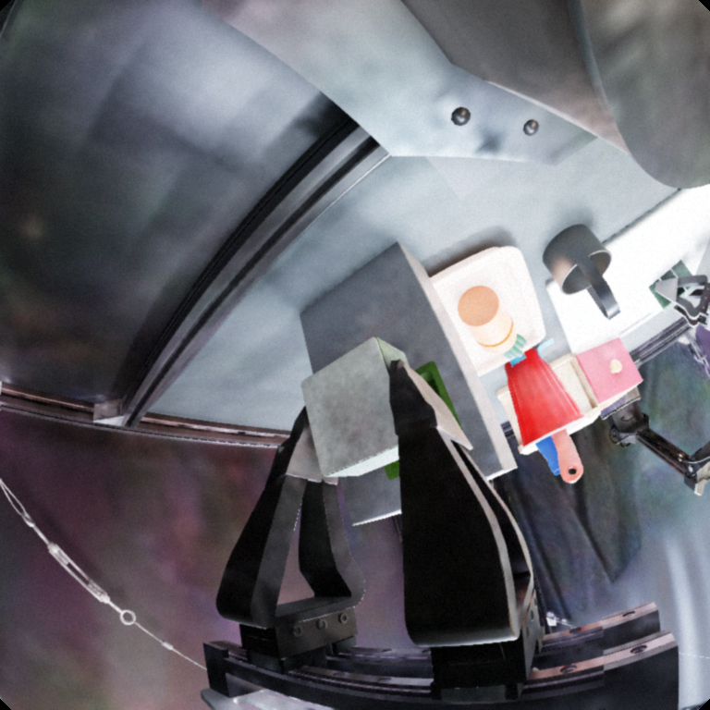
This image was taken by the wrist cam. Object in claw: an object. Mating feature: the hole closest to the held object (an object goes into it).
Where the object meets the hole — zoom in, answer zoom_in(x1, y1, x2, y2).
zoom_in(290, 290, 540, 540)
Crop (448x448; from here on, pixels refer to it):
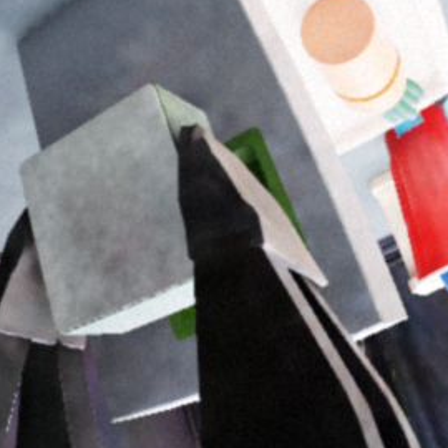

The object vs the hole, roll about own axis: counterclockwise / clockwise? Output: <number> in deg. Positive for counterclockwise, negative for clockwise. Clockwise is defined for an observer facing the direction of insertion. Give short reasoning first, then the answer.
Across its leading end, its midline runs from (138, 148) to (188, 307)
Matched to the hole, that would run from (138, 148) to (189, 307)
So it's rolled about 1° clockwise
Final answer: -1

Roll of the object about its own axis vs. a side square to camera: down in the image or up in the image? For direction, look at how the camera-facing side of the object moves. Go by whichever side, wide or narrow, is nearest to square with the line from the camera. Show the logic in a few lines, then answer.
Across its leading end, its midline runs from (138, 148) to (188, 307)
Square to the camera, that would run from (181, 138) to (143, 309)
So it's rolled about 34° up in the image
Final answer: up

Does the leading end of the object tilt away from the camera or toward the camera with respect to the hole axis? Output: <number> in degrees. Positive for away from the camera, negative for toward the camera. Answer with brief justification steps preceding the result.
If it were straight, the object would be seen about 33° from end-on
It's seen about 32° from end-on
Its back end leans 33 - 32 = 1° toward the camera, so its leading end points away from the camera
Final answer: 1

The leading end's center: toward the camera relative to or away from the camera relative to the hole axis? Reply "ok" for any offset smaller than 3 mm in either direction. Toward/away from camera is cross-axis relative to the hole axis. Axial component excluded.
toward

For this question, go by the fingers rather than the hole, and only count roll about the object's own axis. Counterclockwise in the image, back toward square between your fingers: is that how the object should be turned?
No

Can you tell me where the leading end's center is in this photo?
(162, 224)

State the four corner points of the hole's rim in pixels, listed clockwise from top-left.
(144, 201), (250, 142), (303, 272), (183, 324)

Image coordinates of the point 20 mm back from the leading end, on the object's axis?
(106, 211)

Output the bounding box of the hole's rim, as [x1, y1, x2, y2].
[144, 142, 303, 324]

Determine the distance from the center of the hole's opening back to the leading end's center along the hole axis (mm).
39.2 mm

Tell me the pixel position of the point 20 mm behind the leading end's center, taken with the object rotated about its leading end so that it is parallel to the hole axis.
(106, 211)

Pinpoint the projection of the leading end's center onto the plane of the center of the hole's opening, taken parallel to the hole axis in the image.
(239, 240)
